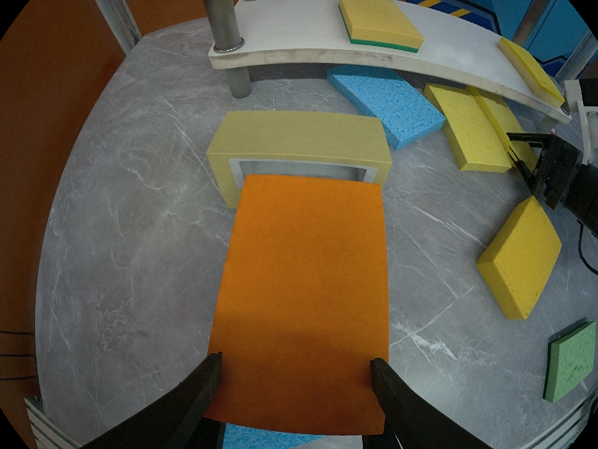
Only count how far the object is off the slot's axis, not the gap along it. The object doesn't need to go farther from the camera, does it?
Yes, it does.

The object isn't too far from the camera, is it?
No, it isn't.

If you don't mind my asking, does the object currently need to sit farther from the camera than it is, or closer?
farther

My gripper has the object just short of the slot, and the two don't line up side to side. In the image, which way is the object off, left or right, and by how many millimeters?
Right, 7 mm

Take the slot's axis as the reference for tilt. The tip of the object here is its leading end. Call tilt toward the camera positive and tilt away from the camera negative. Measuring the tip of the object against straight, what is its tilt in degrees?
+2°
